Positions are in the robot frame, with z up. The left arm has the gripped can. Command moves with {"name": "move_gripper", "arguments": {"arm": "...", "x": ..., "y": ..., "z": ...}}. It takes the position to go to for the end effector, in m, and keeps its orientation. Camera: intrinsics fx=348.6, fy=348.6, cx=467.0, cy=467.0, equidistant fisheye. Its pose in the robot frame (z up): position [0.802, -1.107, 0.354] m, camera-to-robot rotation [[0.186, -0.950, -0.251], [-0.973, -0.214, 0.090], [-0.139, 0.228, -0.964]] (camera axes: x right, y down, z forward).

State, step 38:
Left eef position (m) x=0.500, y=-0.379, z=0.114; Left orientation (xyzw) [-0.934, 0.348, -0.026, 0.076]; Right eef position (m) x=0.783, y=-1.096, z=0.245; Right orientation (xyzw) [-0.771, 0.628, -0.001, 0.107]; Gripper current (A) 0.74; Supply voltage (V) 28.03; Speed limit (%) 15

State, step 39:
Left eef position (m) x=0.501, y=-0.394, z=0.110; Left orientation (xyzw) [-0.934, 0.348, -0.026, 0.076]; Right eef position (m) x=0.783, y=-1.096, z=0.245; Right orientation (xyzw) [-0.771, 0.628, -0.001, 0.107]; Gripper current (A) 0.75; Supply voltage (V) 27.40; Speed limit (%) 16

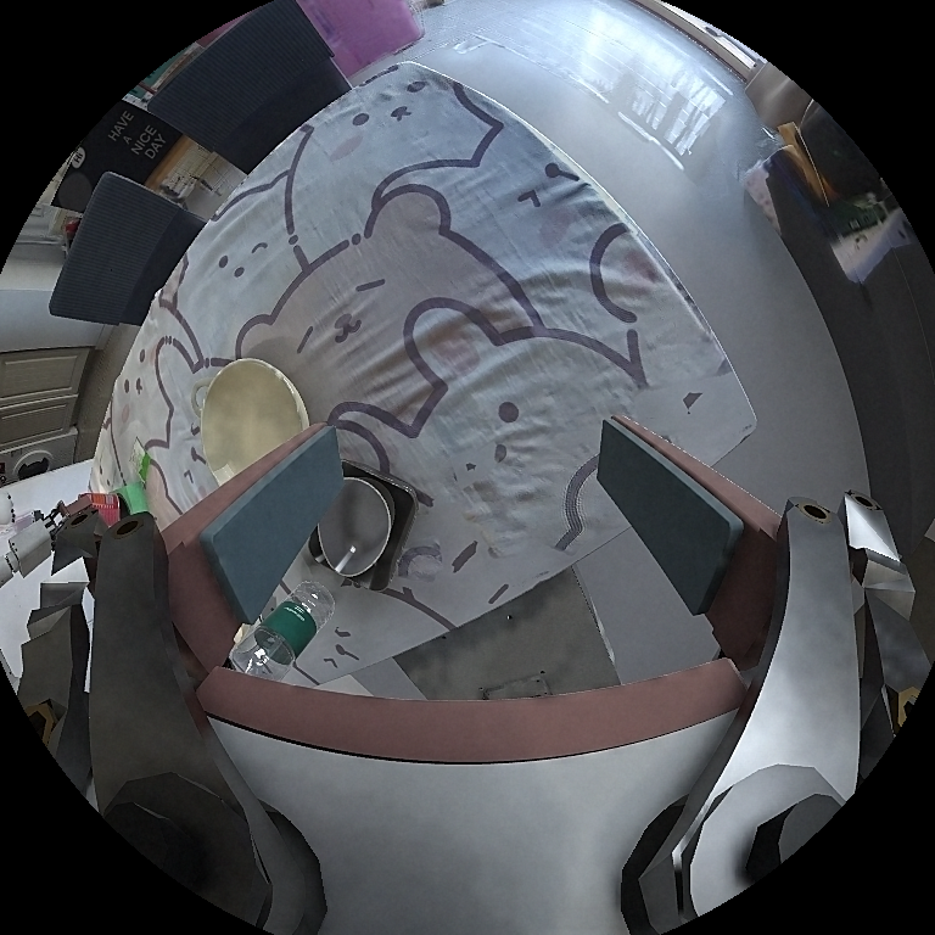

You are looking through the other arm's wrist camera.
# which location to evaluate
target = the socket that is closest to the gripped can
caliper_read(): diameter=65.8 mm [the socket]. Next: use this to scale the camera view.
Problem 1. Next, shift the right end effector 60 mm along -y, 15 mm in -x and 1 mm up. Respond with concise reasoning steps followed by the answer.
Now at x=0.783, y=-1.096, z=0.245
Move by x=-0.015, y=-0.060, z=0.001
x: 0.783 - 0.015 = 0.768
y: -1.096 - 0.060 = -1.156
z: 0.245 + 0.001 = 0.246
=> {"name": "move_gripper", "arguments": {"arm": "right", "x": 0.768, "y": -1.156, "z": 0.246}}
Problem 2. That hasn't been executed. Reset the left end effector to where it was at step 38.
{"name": "move_gripper", "arguments": {"arm": "left", "x": 0.500, "y": -0.379, "z": 0.114}}
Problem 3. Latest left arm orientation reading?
[-0.934, 0.348, -0.026, 0.076]
